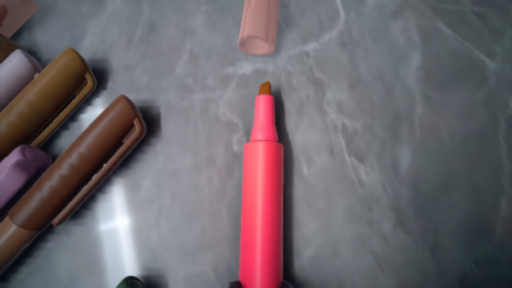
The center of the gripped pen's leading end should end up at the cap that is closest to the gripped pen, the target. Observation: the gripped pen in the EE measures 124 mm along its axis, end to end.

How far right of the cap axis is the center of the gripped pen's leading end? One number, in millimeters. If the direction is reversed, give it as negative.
+6.4
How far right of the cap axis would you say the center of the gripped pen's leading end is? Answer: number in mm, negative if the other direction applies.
+6.4
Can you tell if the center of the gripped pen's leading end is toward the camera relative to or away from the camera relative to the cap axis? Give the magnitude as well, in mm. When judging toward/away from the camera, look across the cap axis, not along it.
Toward, 0.4 mm
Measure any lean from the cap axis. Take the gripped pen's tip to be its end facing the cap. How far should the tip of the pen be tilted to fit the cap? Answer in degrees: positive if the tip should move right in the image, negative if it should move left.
+6°
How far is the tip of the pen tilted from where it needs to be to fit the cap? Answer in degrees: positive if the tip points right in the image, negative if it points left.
-6°
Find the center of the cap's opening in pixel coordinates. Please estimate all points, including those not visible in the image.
(255, 46)
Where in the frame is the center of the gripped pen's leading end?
(266, 80)
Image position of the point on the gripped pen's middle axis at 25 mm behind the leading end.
(265, 141)
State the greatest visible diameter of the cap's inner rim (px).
25 px
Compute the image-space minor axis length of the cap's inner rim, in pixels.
14 px
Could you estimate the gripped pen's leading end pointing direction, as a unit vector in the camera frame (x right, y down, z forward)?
[0.03, -0.98, 0.19]
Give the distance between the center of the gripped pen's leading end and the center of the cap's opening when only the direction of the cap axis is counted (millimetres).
14.9 mm
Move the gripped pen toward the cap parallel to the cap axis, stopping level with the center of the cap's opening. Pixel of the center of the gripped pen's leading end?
(270, 47)
